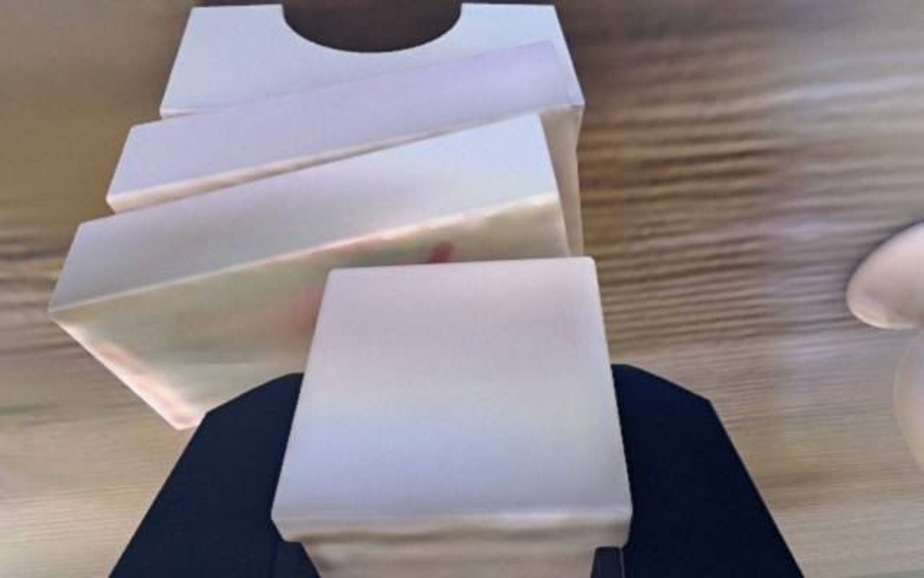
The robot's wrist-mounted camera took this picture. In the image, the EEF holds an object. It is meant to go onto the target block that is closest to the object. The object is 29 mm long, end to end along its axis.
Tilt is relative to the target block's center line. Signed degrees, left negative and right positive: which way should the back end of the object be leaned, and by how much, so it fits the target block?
+7°

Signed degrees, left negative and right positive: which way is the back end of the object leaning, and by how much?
-7°

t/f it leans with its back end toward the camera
true

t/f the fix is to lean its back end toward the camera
false

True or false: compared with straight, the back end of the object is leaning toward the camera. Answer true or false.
true

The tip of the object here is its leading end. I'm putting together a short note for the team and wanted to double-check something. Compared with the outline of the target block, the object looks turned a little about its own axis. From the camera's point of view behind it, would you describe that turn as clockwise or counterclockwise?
Clockwise

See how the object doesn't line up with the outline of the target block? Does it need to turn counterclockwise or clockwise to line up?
counterclockwise

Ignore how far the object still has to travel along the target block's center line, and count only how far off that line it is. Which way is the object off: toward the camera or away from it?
Toward the camera, 2.0 mm.

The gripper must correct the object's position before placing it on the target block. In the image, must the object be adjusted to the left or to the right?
To the left

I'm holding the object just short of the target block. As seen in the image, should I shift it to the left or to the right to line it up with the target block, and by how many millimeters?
To the left, 16.0 mm

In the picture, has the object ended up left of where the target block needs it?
No
